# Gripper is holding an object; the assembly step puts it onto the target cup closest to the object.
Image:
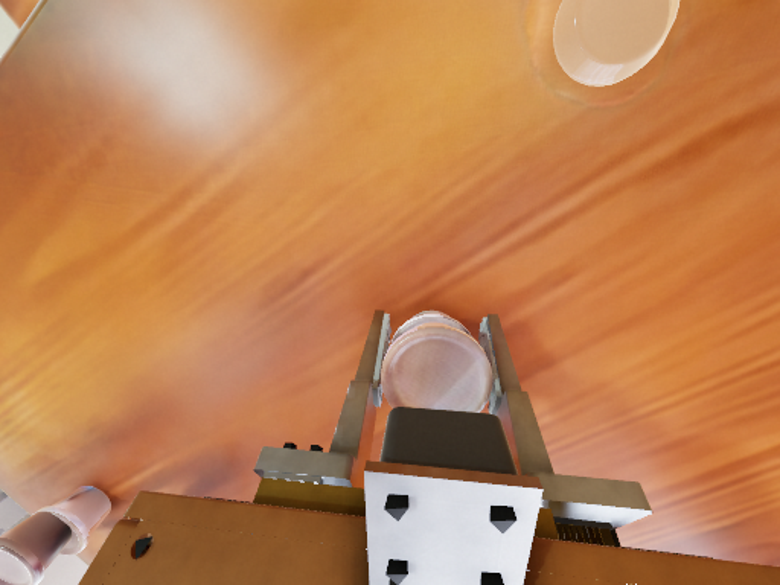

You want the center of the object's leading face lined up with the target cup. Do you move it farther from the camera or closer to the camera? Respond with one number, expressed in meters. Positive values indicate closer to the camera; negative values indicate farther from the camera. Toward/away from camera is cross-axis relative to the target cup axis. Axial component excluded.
-0.0045
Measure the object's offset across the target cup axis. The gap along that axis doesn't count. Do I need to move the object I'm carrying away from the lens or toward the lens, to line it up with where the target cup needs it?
I need to move it away from the lens.
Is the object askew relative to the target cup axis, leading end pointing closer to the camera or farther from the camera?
farther
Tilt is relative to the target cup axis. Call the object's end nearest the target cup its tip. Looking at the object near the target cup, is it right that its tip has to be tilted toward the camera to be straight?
Yes
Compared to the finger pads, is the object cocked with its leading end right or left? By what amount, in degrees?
0°
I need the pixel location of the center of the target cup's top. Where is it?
[432, 358]
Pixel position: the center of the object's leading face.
[433, 353]
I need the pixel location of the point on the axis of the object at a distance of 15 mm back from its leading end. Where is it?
[434, 368]
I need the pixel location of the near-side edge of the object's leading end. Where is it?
[431, 321]
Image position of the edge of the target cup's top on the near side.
[430, 316]
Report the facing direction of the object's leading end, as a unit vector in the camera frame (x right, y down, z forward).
[0.12, -0.20, 0.97]
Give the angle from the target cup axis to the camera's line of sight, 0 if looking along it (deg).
28
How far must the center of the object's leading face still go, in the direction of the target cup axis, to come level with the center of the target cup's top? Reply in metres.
0.0038 m
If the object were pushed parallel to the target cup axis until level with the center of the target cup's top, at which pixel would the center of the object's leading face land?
[433, 349]
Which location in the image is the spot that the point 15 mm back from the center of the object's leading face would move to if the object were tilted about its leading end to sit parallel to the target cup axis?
[434, 371]
